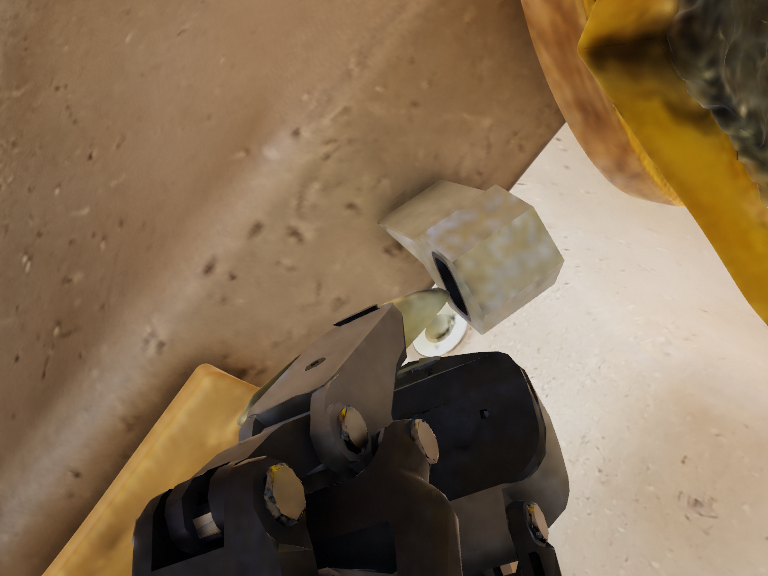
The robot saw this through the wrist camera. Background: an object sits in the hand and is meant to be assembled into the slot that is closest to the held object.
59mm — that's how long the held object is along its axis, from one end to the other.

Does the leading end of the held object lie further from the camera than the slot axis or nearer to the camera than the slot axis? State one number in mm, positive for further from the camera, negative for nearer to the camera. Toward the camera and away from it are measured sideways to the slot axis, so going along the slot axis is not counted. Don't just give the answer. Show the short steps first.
Leading end at (448, 290), slot at (451, 286)
Gap along the axis ≈ 0.6 mm
Pushed straight in, it lands at (450, 289)
Its miss has a component of 2.3 px further from the camera
Scale that way ≈ 0.97 px/mm
Offset = 2.3 / 0.97 = 2.4 mm
So: +2.4
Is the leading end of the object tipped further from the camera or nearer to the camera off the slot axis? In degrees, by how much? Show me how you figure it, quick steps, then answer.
Leading end at (448, 290)
10 mm back along its center line: (414, 313)
If it were straight, that would be at (415, 313)
The difference has a component of 0.1 px further from the camera
At about 0.72 px/mm, that's 0.1 / 0.72 = 0.1 mm
Its rear end leans asin(0.1 / 10) = 1° that way, so its leading end points nearer to the camera
So: Nearer, 1°
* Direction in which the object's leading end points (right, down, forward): [0.82, -0.55, 0.15]
